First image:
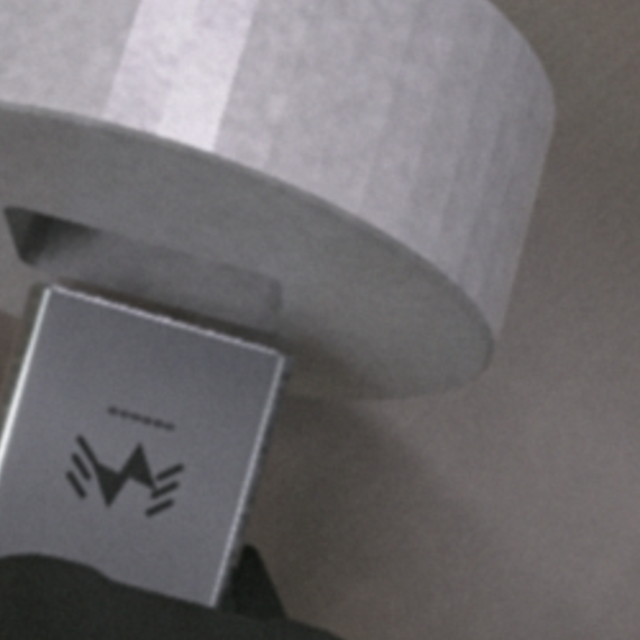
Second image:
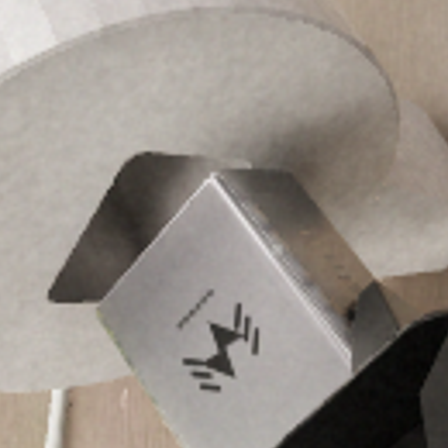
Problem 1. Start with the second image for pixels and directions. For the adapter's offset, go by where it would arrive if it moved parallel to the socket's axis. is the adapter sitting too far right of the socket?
yes
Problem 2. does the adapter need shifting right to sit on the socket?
no
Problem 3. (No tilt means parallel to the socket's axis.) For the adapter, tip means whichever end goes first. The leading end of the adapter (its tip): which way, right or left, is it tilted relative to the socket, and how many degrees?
Left, 10°
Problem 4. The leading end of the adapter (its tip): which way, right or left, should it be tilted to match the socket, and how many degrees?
Right, 10°
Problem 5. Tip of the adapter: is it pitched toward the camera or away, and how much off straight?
Toward, 10°
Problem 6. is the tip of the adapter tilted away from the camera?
no
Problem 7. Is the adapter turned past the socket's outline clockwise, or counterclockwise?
clockwise
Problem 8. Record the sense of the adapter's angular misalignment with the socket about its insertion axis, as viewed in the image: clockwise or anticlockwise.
clockwise
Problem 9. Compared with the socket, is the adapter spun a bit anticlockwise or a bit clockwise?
clockwise
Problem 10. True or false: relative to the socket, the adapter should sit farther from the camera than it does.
False
